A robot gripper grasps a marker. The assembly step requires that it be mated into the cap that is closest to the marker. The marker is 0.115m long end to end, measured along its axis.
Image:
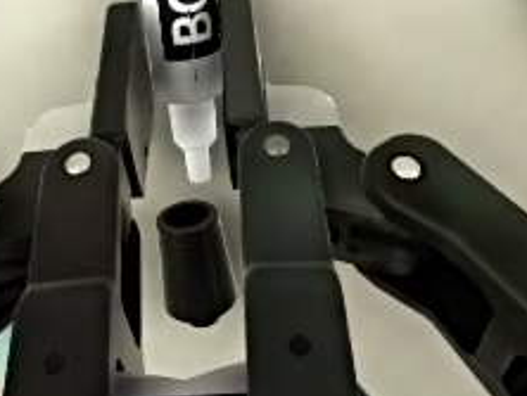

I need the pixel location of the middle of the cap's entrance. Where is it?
(186, 215)

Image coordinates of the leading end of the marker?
(200, 180)

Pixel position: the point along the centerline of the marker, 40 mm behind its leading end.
(183, 25)

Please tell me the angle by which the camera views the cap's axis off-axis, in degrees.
60°

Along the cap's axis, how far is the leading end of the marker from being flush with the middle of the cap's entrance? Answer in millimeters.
6.8 mm

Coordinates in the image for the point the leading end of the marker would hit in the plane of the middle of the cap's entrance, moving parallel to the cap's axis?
(204, 205)

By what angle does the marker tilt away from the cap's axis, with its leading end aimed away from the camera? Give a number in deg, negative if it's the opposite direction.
5

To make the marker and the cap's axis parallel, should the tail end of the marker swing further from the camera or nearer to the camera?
further

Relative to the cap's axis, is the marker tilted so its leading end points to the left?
yes

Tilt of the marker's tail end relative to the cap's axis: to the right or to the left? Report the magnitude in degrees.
right, 3°
